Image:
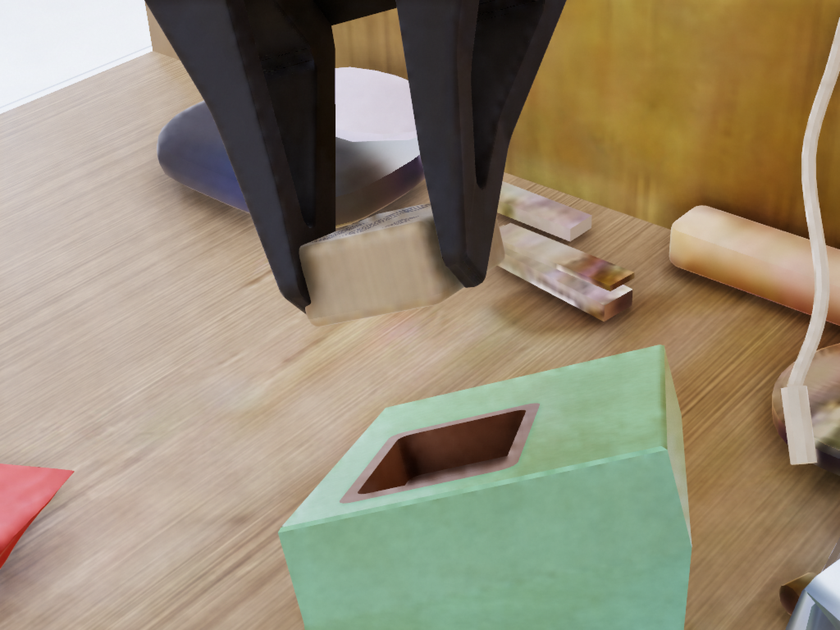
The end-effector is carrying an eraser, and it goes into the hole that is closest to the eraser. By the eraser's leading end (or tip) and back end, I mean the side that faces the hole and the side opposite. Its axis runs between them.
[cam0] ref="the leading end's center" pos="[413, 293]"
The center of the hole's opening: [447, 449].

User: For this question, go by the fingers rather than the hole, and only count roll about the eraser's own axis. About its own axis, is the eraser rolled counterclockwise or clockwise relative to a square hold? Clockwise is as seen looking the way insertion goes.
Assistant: clockwise
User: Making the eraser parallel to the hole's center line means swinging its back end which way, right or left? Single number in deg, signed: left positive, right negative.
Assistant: 1.1
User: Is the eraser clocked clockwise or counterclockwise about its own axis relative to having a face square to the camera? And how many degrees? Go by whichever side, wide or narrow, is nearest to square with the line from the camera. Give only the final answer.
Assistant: clockwise, 22.4 degrees
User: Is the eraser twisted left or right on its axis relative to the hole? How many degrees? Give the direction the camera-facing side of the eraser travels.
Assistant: left, 10.5 degrees
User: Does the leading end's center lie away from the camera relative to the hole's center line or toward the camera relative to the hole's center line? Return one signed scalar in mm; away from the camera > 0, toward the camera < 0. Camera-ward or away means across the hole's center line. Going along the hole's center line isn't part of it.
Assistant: -1
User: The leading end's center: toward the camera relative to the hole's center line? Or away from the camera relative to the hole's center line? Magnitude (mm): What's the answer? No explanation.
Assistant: toward, 1 mm
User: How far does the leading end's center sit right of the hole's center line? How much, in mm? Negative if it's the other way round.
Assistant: 1
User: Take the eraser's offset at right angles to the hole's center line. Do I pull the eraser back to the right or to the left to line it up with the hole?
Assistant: left
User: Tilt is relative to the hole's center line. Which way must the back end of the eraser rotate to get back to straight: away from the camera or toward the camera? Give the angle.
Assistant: Away from the camera, 2.0°
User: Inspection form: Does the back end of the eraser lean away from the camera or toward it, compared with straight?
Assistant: The back end leans 2.0° toward the camera.
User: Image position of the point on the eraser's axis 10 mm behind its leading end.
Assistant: [400, 238]
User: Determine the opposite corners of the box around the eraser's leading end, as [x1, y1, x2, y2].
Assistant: [305, 260, 510, 331]
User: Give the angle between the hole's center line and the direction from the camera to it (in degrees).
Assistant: 77.8 degrees
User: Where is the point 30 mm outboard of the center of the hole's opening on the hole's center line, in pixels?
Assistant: [403, 287]
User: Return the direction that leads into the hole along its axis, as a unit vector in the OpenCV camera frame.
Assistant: [0.26, 0.96, 0.11]
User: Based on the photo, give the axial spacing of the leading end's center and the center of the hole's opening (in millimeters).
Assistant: 29 mm
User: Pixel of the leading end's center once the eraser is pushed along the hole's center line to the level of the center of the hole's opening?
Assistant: [455, 447]
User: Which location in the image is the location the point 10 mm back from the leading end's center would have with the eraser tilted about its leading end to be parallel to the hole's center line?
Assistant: [398, 238]
